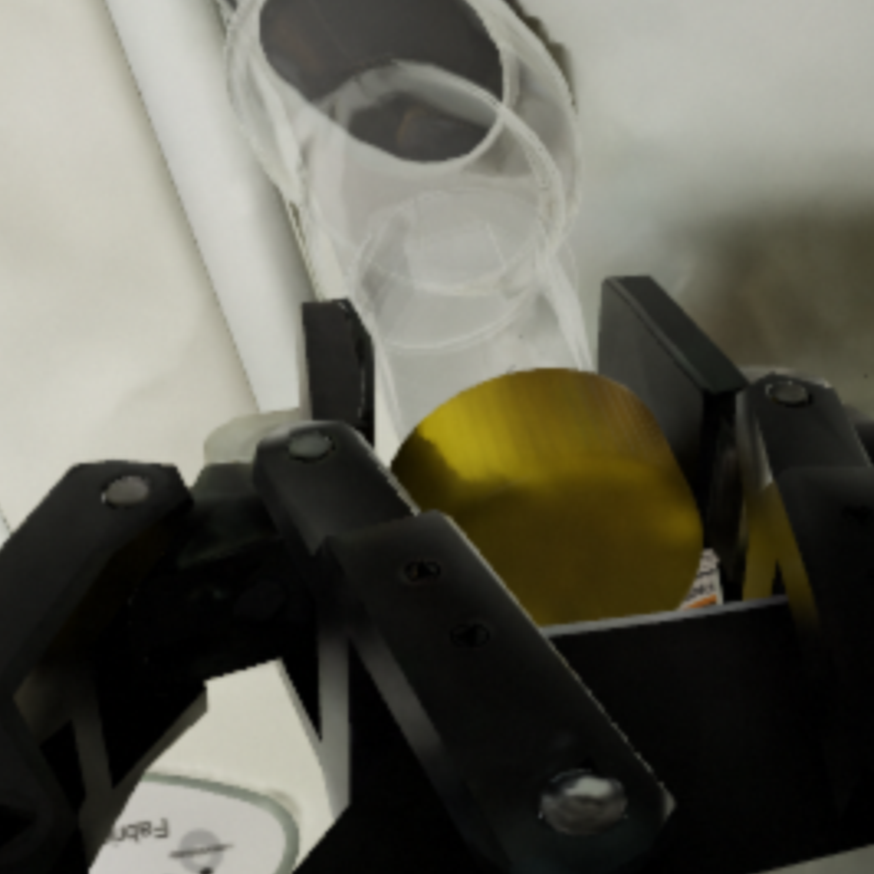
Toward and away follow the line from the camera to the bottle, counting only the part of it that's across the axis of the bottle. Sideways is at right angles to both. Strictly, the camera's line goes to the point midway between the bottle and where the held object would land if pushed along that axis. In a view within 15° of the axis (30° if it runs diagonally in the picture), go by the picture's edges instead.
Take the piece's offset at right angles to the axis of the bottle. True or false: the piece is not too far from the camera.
False

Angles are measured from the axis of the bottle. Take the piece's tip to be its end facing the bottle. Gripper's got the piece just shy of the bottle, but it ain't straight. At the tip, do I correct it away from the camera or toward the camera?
Away
